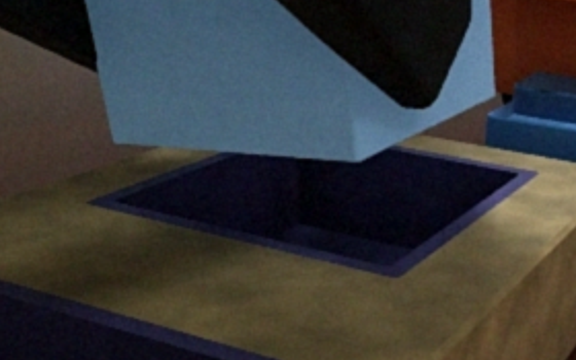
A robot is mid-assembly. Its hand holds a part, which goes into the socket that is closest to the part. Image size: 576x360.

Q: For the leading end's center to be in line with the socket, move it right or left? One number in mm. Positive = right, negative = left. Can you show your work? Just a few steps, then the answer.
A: Leading end at (317, 118), socket at (334, 186)
Gap along the axis ≈ 8.6 mm
Pushed straight in, it lands at (318, 187)
Its miss has a component of 15.3 px left
Scale that way ≈ 8.43 px/mm
Offset = 15.3 / 8.43 = 1.8 mm
So: 1.8

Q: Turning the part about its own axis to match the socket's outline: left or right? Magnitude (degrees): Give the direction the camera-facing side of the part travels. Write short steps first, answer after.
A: Across its leading end, its midline runs from (210, 111) to (437, 124)
Matched to the socket, that would run from (208, 112) to (438, 124)
So it's rolled about 1° left
So: 1° right

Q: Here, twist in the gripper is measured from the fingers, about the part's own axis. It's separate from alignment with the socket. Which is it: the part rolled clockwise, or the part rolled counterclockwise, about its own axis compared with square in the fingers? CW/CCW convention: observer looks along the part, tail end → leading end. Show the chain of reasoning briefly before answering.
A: Across its leading end, its midline runs from (210, 111) to (437, 124)
Square in the fingers, that would run from (208, 112) to (439, 123)
So it's rolled about 2° clockwise
So: clockwise

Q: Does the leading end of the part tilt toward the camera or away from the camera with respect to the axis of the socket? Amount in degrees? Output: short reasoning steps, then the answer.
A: If it were straight, the part would be seen about 75° from end-on
It's seen about 78° from end-on
Its tail end leans 78 - 75 = 3° away from the camera, so its leading end points toward the camera
So: 3° toward

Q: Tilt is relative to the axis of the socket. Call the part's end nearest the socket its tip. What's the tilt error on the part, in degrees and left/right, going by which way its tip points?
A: 6° right
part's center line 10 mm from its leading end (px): (306, 30)
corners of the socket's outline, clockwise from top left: (111, 201), (296, 131), (520, 173), (389, 267)
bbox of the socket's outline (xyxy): [111, 131, 520, 267]
